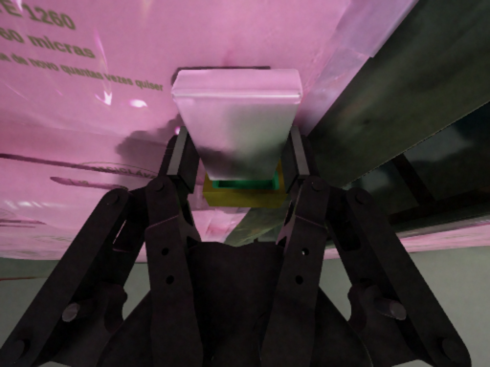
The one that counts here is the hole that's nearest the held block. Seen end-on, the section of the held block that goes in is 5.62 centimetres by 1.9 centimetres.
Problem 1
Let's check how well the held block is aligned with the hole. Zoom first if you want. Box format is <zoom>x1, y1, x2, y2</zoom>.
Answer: <zoom>120, 30, 330, 240</zoom>
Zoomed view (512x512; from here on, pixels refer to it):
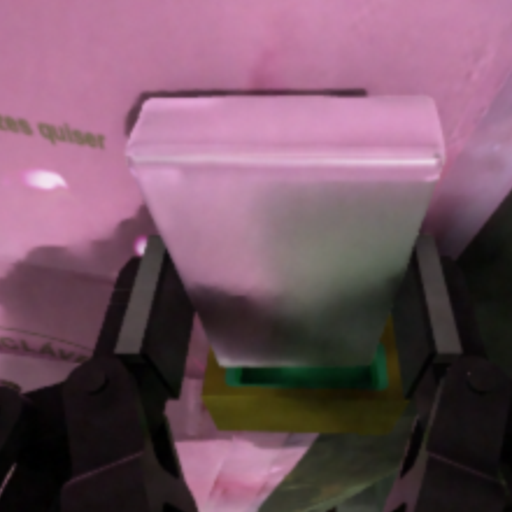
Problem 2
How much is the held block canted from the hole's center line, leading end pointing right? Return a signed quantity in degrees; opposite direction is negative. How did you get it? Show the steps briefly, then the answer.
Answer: Leading end at (295, 346)
50 mm back along its center line: (291, 247)
If it were straight, that would be at (293, 237)
The difference has a component of 2.5 px left
At about 3.92 px/mm, that's 2.5 / 3.92 = 0.6 mm
Its back end leans asin(0.6 / 50) = 1° that way, so its leading end points right
=> 1
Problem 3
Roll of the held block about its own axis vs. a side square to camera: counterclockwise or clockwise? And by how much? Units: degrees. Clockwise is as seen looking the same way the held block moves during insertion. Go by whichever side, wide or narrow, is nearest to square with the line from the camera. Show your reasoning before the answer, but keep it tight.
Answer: Across its leading end, its midline runs from (221, 346) to (368, 346)
Square to the camera, that would run from (221, 349) to (368, 343)
So it's rolled about 3° clockwise
=> Clockwise, 3°
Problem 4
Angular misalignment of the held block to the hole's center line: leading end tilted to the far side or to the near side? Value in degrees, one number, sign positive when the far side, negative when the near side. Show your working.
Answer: Leading end at (295, 346)
50 mm back along its center line: (291, 247)
If it were straight, that would be at (293, 237)
The difference has a component of 9.3 px to the near side
At about 2.72 px/mm, that's 9.3 / 2.72 = 3.4 mm
Its back end leans asin(3.4 / 50) = 4° that way, so its leading end points to the far side
=> 4
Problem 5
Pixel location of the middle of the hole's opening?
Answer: (306, 363)
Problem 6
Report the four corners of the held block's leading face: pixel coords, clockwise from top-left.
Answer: (223, 326), (367, 325), (370, 368), (219, 368)
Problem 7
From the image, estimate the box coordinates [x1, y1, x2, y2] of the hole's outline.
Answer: [233, 341, 379, 387]
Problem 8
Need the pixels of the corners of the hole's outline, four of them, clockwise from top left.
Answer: (238, 341), (375, 344), (379, 387), (233, 383)
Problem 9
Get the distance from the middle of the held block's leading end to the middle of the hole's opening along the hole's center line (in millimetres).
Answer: 12.9 mm
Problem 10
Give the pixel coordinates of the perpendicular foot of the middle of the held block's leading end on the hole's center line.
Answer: (307, 345)
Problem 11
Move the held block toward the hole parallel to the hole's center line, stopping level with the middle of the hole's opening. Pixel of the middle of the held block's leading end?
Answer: (295, 364)
